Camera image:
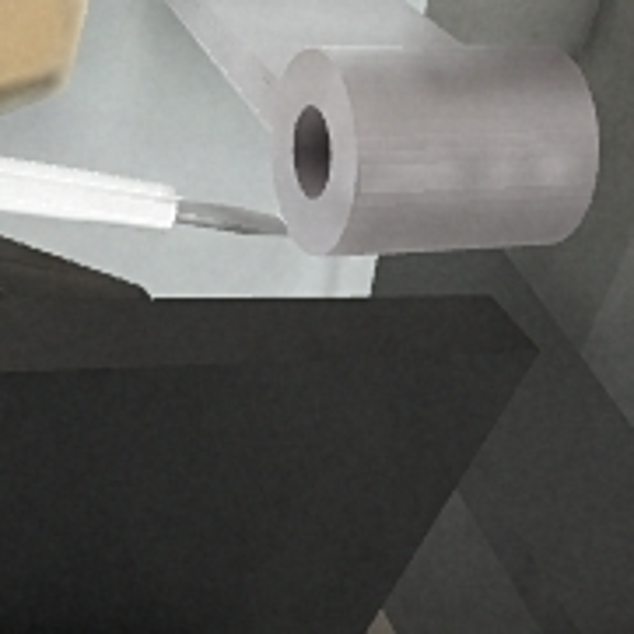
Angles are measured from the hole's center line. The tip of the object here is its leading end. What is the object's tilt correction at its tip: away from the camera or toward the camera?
The tip needs 7° toward the camera.
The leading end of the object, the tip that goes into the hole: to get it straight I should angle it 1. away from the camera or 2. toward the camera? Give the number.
2
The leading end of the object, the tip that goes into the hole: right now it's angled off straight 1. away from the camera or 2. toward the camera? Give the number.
1
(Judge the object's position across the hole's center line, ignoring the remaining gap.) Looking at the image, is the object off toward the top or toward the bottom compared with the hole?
It's off toward the bottom of the image.
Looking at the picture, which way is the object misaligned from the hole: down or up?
Down
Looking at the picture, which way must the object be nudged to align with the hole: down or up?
Up
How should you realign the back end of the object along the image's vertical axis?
Tilt it down
